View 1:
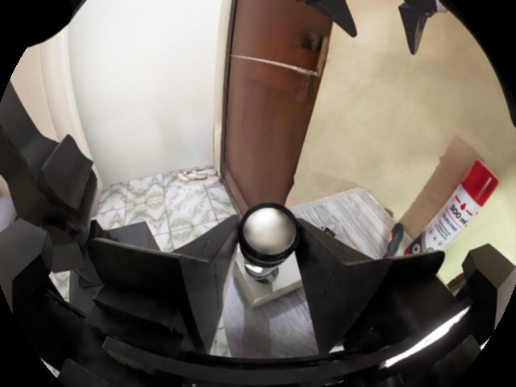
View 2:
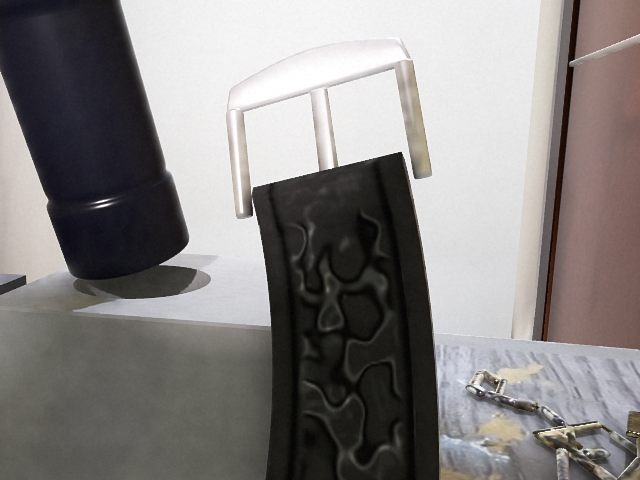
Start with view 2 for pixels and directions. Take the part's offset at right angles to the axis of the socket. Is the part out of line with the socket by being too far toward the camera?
No
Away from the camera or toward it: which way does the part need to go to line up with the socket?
toward
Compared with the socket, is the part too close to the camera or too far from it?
Too far
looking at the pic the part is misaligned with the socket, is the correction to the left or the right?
to the right
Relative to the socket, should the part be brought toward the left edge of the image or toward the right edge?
It should be brought toward the right edge.
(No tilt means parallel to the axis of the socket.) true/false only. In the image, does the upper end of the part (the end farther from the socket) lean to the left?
true
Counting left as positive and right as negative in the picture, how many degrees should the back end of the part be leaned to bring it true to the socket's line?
-14.4°
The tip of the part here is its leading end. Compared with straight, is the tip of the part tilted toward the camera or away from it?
The tip is tilted 7.2° away from the camera.
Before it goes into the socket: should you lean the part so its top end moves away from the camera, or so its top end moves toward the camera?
away
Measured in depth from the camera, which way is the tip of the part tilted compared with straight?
Away from the camera
